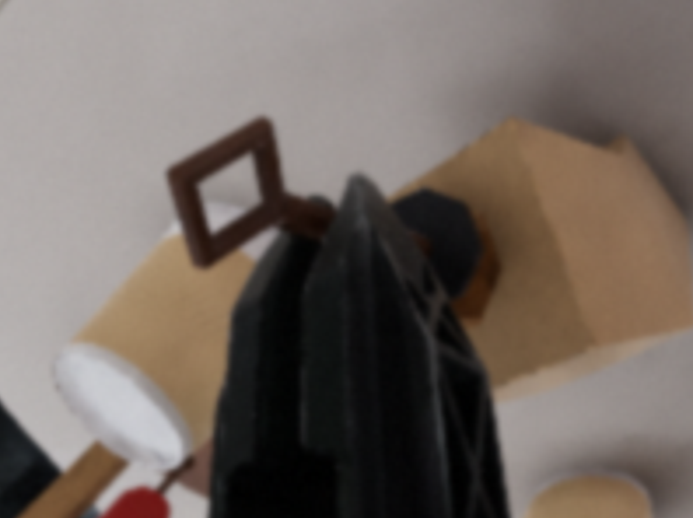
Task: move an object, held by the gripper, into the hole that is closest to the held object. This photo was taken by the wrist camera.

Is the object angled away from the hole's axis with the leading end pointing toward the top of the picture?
No

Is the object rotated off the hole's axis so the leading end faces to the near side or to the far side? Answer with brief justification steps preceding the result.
Leading end at [426, 250]
50 mm back along its center line: [269, 205]
If it were straight, that would be at [214, 220]
The difference has a component of 43.4 px to the near side
At about 3.76 px/mm, that's 43.4 / 3.76 = 11.5 mm
Its tail end leans asin(11.5 / 50) = 13° that way, so its leading end points to the far side
So: Far side

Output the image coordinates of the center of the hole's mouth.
[438, 270]

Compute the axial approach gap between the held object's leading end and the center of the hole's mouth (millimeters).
7.7 mm

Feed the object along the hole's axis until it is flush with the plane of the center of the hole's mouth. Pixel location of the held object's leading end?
[449, 253]

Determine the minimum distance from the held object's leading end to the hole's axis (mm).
4.6 mm
